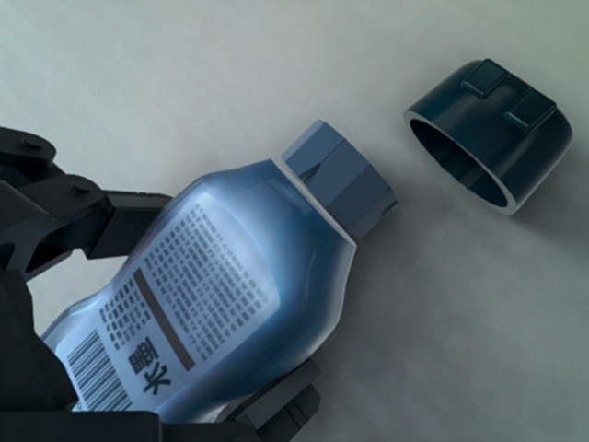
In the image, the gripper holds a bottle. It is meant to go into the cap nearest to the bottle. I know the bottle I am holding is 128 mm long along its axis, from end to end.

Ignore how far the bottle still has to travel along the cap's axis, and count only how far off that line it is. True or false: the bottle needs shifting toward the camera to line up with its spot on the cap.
True
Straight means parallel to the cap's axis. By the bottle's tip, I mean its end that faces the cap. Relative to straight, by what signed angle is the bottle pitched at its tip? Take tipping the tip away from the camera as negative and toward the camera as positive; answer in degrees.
-4.5°
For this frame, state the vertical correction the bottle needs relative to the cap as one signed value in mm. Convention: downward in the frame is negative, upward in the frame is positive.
-19.9 mm
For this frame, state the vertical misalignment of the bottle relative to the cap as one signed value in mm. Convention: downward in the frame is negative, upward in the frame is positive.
+19.9 mm
